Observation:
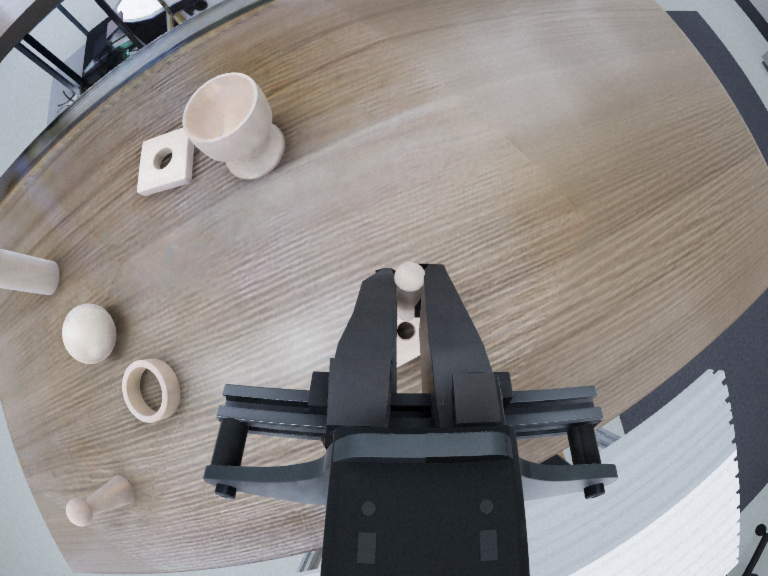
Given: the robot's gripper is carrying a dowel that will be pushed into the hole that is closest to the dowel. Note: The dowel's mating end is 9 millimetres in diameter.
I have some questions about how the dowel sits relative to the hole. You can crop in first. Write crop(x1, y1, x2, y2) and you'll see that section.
crop(370, 260, 470, 360)
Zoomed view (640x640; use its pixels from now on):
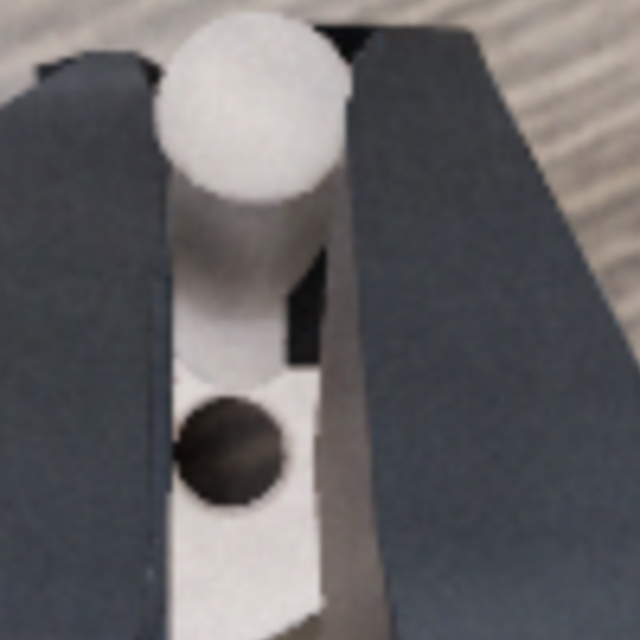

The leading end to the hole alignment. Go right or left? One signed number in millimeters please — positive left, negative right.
0

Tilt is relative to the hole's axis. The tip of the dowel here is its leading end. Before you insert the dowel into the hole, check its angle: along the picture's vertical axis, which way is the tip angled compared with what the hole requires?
Down

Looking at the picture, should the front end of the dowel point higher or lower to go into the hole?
higher

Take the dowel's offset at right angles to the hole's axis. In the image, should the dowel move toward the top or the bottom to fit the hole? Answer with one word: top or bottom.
bottom

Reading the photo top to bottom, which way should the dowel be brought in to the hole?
Toward the bottom

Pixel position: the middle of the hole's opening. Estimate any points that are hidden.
(231, 453)

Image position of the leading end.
(237, 324)

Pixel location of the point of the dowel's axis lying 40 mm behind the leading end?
(245, 152)

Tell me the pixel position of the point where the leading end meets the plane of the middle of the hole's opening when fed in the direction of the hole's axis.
(232, 345)
